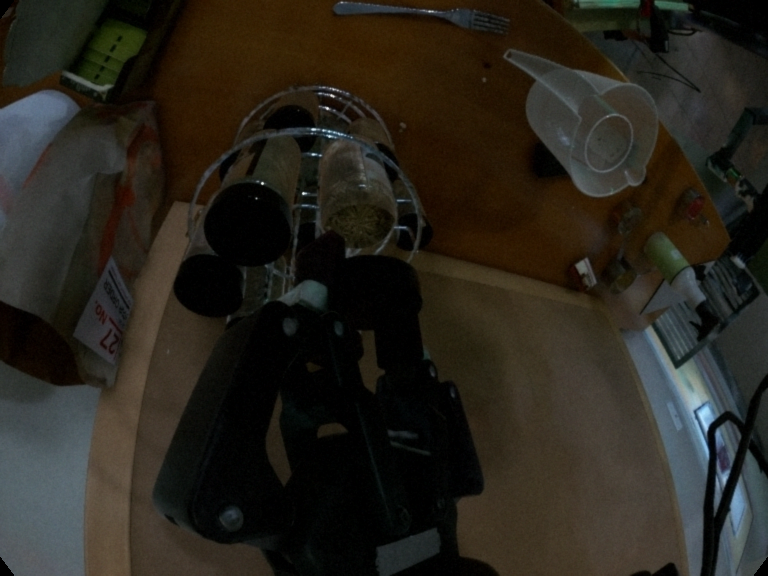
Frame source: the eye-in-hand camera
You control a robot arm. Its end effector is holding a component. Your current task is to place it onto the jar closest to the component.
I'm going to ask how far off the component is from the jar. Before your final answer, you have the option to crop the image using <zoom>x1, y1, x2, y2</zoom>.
<zoom>250, 140, 480, 370</zoom>
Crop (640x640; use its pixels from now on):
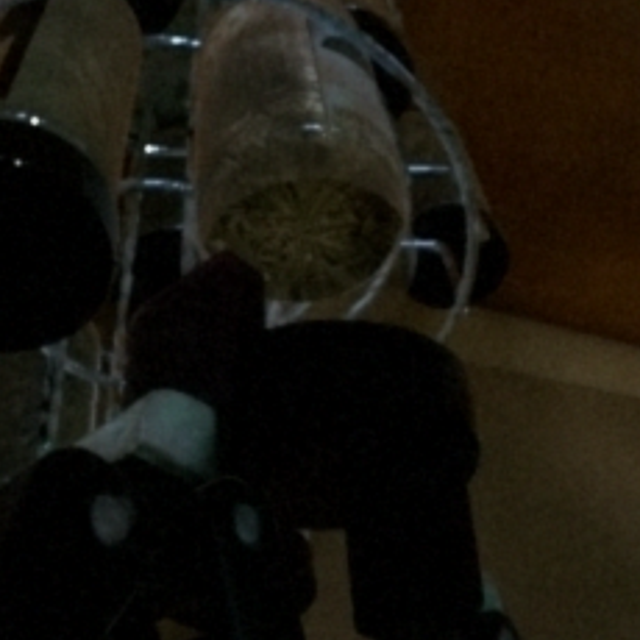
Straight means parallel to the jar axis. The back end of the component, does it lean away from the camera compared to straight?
Yes
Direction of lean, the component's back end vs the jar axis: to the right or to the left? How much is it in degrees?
5 deg left
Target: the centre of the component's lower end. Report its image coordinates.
(328, 403)
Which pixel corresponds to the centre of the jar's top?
(303, 230)
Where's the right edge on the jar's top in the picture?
(399, 217)
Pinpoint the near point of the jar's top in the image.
(292, 148)
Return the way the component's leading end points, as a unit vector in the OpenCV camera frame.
[-0.07, -0.87, 0.49]
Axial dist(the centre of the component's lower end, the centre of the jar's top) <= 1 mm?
no
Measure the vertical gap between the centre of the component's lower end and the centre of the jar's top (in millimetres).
44.8
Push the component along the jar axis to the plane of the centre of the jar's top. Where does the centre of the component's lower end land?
(304, 230)
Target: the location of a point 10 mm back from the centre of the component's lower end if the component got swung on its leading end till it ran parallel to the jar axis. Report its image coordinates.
(335, 453)
